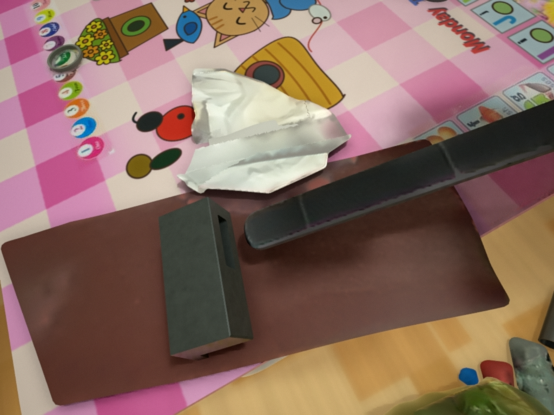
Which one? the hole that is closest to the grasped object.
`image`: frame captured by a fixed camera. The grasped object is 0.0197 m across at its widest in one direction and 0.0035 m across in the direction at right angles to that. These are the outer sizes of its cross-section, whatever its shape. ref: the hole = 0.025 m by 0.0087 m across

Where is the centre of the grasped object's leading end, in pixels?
(245, 234)
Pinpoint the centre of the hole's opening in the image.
(226, 241)
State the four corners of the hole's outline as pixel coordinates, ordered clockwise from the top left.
(217, 214), (226, 220), (235, 269), (226, 265)
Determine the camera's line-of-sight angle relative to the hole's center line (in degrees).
67.3 degrees
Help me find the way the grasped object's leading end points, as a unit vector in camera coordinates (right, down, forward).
[-0.89, 0.33, 0.30]
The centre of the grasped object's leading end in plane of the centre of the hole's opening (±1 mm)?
No
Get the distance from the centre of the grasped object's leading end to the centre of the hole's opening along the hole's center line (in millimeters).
4 mm
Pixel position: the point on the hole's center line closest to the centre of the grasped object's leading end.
(234, 238)
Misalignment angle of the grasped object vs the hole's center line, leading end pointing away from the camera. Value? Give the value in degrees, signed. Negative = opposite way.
4.3
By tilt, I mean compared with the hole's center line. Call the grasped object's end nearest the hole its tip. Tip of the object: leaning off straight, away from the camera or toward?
Away
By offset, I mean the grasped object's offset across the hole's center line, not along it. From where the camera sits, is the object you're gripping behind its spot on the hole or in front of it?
Behind
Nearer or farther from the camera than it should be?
farther
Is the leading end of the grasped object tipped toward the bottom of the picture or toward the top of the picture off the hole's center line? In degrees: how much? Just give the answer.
Up, 1.1 degrees
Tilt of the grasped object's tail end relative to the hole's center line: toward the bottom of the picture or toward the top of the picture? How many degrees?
Down, 1.1 degrees
